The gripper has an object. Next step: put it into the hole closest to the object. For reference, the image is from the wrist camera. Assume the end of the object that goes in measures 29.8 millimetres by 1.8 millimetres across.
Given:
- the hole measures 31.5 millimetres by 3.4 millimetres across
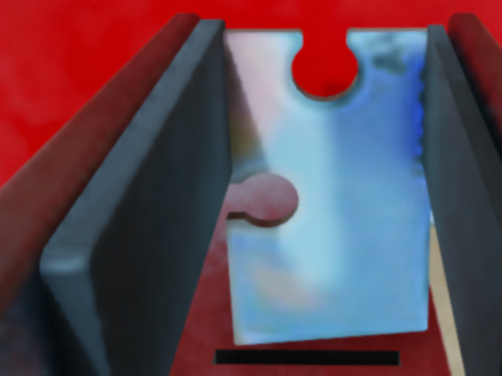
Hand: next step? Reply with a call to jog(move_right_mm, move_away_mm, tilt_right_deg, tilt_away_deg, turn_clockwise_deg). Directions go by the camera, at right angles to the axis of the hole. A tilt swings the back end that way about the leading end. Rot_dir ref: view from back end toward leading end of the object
jog(-3.7, 6.2, 1, 7, 3)
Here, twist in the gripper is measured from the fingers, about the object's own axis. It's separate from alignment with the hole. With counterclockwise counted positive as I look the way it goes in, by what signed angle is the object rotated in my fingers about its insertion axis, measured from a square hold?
3°
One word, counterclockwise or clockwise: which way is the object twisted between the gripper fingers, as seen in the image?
counterclockwise
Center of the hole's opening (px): [306, 357]
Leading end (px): [329, 337]
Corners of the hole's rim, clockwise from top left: [215, 349], [399, 350], [401, 365], [210, 364]
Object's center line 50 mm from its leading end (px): [331, 30]
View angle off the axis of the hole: 50°
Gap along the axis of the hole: 8.6 mm
